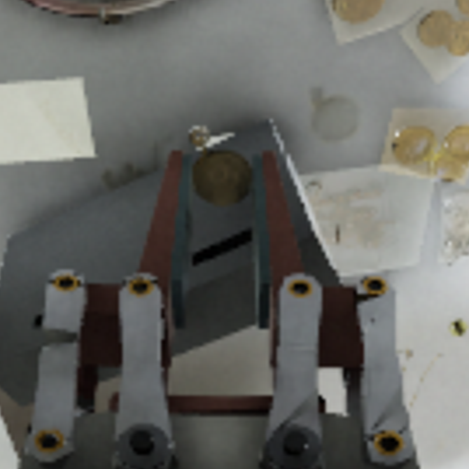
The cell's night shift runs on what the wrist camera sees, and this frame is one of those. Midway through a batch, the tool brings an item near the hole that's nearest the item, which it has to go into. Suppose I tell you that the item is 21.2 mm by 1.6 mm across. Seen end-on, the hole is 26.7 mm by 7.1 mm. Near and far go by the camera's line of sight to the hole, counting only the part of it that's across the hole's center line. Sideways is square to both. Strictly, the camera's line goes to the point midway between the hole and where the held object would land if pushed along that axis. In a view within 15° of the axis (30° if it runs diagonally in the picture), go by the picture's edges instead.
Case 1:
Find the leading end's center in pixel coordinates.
(235, 203)

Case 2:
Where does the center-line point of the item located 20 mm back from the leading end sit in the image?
(210, 156)

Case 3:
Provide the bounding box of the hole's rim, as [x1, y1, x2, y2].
[190, 224, 261, 267]

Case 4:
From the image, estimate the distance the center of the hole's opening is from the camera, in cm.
22.6 cm

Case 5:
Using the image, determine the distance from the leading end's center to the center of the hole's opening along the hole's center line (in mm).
12.3

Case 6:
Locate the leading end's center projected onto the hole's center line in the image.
(209, 222)

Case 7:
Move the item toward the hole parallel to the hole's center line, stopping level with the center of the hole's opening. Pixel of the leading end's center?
(250, 227)

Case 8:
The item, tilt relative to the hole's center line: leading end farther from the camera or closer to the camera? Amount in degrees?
7.1° closer

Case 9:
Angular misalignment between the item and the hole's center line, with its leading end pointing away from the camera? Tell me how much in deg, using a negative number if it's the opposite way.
-7.1

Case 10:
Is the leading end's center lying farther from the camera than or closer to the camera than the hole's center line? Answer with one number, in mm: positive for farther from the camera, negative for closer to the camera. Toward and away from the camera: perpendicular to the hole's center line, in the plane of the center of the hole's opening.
1.6

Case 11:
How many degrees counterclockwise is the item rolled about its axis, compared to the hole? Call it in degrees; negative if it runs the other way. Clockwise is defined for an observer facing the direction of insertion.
-4.8
